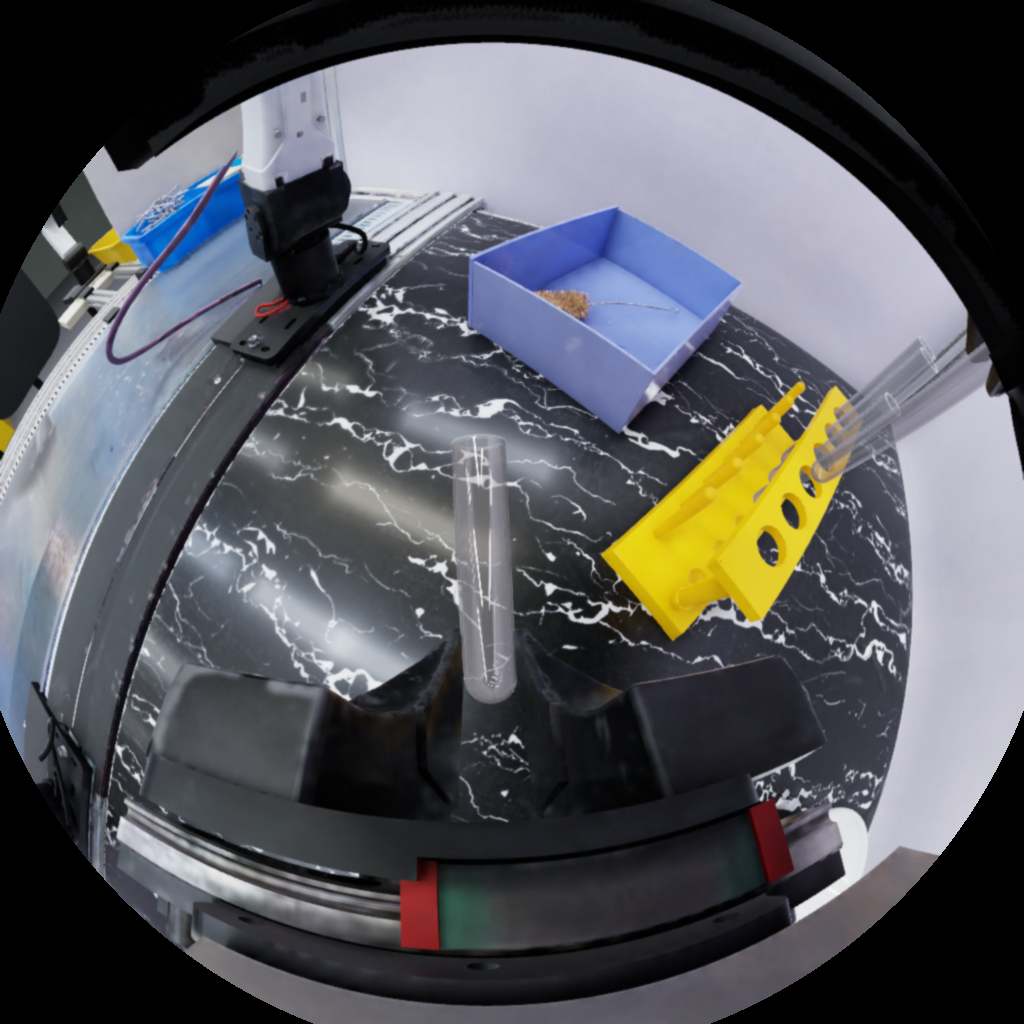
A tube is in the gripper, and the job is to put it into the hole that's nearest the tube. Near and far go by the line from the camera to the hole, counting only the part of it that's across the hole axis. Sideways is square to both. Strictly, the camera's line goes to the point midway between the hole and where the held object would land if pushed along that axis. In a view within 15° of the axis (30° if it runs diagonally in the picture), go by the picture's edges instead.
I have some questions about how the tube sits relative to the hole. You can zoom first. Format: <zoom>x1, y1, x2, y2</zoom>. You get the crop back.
<zoom>780, 440, 880, 540</zoom>
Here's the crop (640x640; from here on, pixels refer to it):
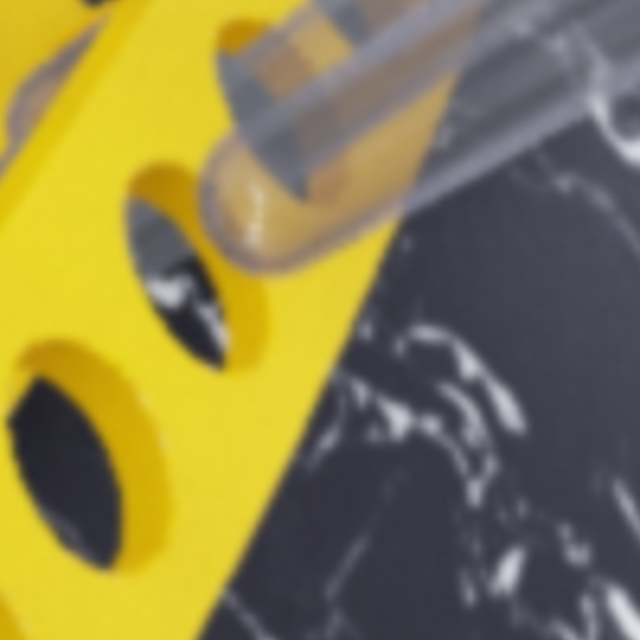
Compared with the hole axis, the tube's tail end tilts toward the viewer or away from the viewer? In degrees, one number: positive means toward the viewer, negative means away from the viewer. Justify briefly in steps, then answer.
If it were straight, the tube would be seen about 57° from end-on
It's seen about 60° from end-on
Its tail end leans 60 - 57 = 3° away from the viewer, so its leading end points toward the viewer
So: -3
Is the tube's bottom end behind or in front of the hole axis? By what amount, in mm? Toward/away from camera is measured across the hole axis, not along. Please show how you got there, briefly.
Leading end at (214,229), hole at (201,265)
Gap along the axis ≈ 1.7 mm
Pushed straight in, it lands at (203,236)
Its miss has a component of 15.3 px away from the viewer
Scale that way ≈ 5.34 px/mm
Offset = 15.3 / 5.34 = 2.9 mm
So: Behind, 2.9 mm
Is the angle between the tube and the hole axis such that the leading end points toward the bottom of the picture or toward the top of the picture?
Up
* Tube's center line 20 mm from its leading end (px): (362,143)
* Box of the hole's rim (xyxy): [126, 161, 273, 372]
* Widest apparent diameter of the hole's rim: 227 px
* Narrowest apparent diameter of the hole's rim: 118 px
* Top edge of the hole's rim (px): (145,165)
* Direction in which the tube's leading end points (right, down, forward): [-0.16, 0.32, 0.93]
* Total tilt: 5 degrees
